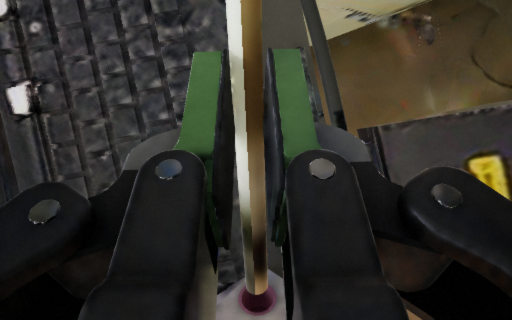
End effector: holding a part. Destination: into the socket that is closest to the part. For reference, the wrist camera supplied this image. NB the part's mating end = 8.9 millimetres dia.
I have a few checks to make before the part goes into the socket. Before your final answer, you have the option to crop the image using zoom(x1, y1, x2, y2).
zoom(200, 190, 330, 320)
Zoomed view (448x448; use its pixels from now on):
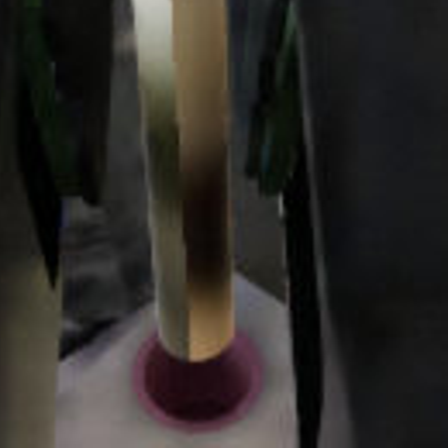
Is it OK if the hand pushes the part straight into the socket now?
Yes. It's lined up and straight, so push it straight in.
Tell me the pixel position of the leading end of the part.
(196, 329)
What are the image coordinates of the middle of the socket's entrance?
(197, 372)
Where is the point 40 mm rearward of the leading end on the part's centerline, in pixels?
(183, 55)
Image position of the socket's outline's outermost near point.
(201, 422)
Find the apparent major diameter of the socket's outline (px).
111 px
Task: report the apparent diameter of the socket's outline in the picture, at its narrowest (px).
96 px
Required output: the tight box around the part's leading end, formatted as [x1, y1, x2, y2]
[158, 298, 234, 361]
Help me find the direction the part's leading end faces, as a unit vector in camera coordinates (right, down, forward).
[0.03, 0.87, 0.50]
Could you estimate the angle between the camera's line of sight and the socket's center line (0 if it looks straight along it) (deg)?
36 degrees
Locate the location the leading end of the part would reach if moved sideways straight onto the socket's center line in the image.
(195, 329)
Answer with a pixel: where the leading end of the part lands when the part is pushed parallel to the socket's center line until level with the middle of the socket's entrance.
(199, 371)
